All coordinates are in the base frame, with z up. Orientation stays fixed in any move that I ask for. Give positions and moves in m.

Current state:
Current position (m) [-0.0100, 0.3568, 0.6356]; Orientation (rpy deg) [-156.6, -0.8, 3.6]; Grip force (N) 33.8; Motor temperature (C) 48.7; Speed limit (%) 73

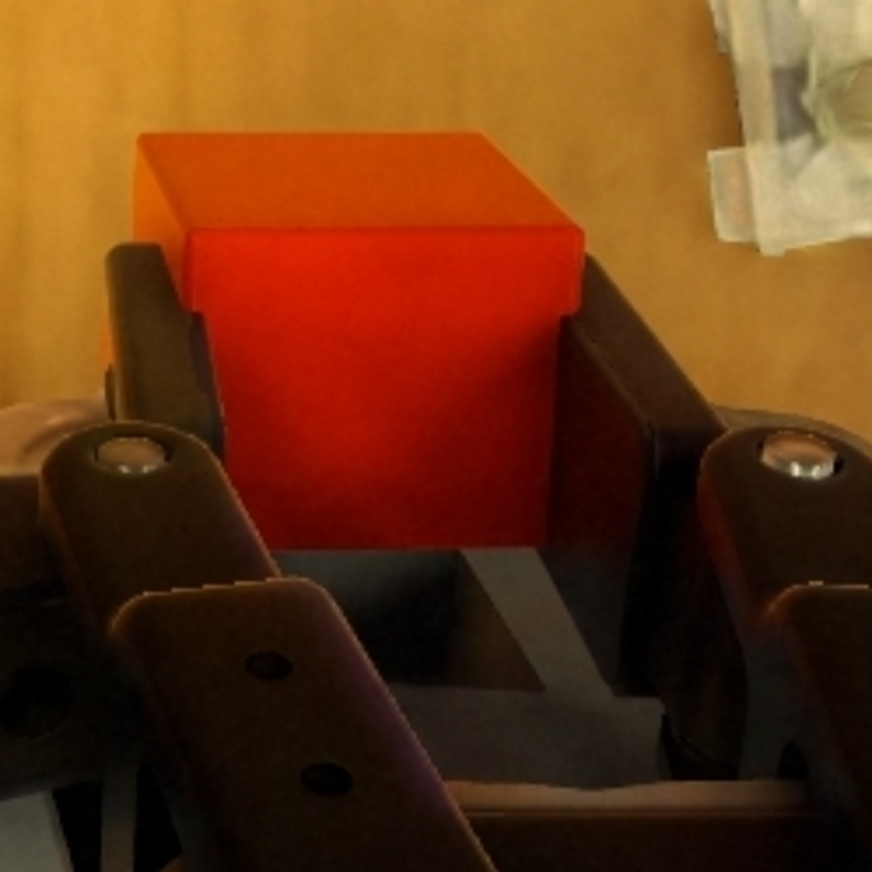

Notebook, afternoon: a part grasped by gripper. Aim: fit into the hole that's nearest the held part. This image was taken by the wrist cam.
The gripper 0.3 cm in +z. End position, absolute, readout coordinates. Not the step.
[-0.0100, 0.3568, 0.6386]
